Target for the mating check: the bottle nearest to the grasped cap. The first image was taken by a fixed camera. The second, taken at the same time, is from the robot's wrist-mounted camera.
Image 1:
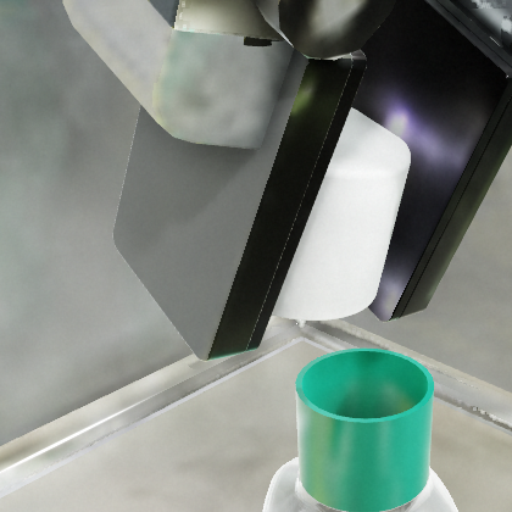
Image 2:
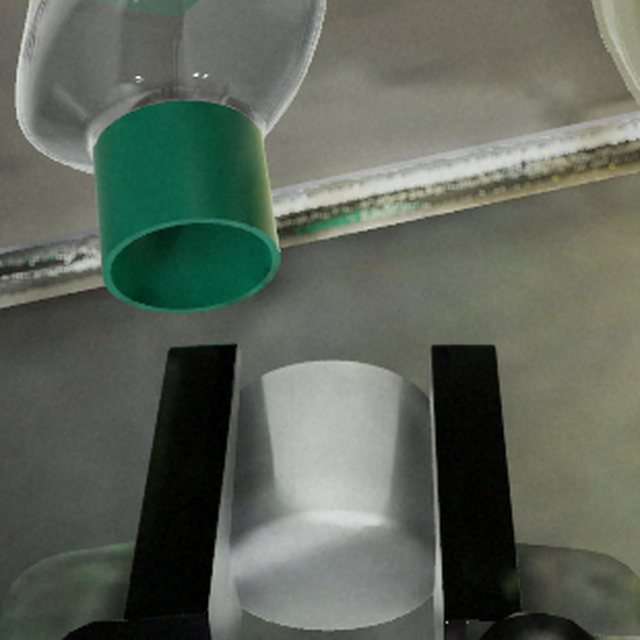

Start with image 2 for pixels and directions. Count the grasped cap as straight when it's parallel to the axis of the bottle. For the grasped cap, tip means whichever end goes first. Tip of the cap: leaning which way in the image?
Right
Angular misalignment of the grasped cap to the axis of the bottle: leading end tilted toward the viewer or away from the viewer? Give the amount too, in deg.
away, 10°
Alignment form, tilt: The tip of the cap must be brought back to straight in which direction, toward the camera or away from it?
The tip must be brought back 10° toward the camera.
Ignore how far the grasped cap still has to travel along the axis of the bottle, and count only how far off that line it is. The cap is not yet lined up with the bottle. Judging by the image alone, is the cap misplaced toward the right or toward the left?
Toward the right
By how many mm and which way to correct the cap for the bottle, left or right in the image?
12.7 mm left
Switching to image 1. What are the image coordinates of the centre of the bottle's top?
(365, 382)
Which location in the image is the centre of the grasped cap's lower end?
(286, 269)
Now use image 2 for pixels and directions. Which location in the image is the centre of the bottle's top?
(192, 268)
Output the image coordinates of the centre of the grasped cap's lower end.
(330, 424)
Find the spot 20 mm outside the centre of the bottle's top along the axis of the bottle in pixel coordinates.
(210, 426)
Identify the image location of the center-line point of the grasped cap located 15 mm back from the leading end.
(331, 545)
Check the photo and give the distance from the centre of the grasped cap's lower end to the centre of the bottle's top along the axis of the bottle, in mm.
21.7 mm
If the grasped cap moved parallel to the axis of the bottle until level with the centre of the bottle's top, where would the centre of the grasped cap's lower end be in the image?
(303, 254)
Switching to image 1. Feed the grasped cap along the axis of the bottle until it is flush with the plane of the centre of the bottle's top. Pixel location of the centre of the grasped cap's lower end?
(293, 413)
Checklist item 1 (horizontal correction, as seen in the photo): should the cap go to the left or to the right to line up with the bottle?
Right
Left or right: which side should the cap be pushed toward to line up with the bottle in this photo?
right
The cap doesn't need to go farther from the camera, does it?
Yes, it does.
